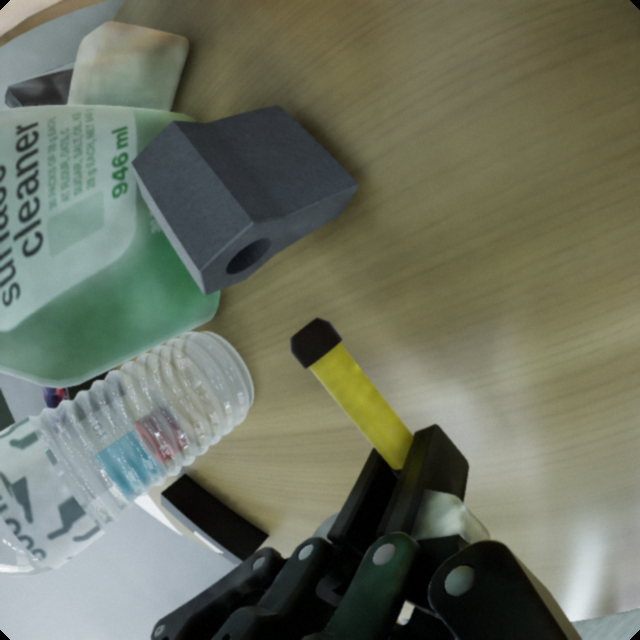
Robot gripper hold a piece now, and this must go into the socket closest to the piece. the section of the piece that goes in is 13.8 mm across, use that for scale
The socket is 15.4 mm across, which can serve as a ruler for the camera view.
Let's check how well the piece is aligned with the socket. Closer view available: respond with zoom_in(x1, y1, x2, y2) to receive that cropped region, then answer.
zoom_in(160, 190, 430, 460)
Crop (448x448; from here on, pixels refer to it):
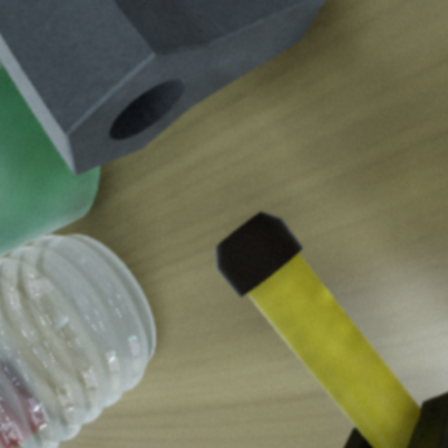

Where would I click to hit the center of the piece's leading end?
[238, 229]

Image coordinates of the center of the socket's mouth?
[147, 110]

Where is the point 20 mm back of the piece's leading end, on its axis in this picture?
[311, 321]

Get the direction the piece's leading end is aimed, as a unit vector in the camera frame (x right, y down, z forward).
[-0.62, -0.78, 0.03]

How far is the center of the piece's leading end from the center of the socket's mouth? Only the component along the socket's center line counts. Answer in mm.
25.0 mm

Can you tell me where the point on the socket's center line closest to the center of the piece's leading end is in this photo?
[237, 228]

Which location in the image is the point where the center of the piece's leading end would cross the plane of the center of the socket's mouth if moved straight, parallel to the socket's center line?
[152, 116]

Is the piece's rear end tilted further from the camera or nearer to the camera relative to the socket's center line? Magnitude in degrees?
0°

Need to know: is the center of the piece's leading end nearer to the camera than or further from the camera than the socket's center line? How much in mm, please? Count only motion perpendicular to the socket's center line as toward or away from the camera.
4.0 mm further

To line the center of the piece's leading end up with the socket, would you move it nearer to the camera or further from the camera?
Nearer
